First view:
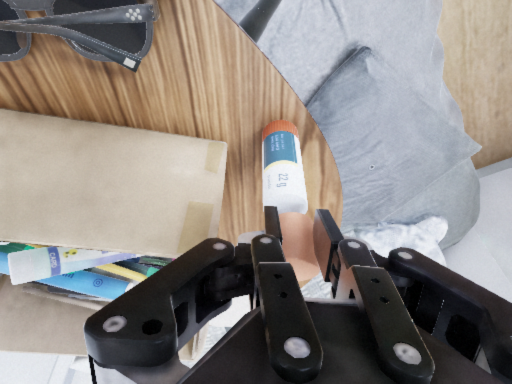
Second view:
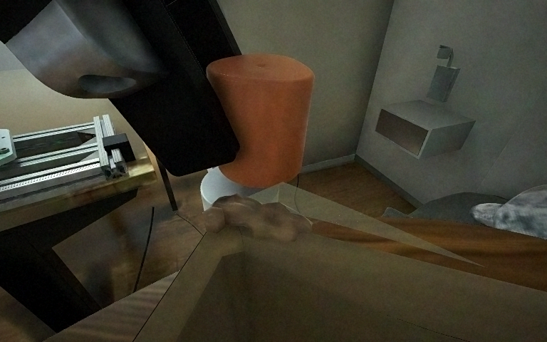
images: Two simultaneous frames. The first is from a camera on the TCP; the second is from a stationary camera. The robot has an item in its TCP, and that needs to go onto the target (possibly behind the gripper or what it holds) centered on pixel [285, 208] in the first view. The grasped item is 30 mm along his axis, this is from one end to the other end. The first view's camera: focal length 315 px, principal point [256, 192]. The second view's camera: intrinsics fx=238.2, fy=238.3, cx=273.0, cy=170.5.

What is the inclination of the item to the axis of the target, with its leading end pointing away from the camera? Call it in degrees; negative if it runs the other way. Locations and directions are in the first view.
-0.2
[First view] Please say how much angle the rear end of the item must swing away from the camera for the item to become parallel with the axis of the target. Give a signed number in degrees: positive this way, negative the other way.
-0.2
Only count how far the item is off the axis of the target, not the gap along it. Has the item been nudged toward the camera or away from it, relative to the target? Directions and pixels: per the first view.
Away from it
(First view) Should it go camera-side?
Yes.
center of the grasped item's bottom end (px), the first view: [290, 226]
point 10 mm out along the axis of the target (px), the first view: [286, 222]
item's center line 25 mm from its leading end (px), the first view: [292, 263]
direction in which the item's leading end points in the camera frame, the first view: [0.02, -0.74, 0.68]
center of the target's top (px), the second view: [240, 183]
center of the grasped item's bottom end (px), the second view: [260, 160]
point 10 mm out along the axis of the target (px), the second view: [239, 159]
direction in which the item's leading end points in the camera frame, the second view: [-0.06, 0.79, 0.62]
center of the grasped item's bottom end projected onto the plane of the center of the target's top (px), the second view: [259, 179]
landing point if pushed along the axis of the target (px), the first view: [289, 215]
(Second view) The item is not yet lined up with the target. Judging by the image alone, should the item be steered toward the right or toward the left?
Toward the left
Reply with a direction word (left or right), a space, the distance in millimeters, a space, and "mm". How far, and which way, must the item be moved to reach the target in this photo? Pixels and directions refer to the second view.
left 6.7 mm
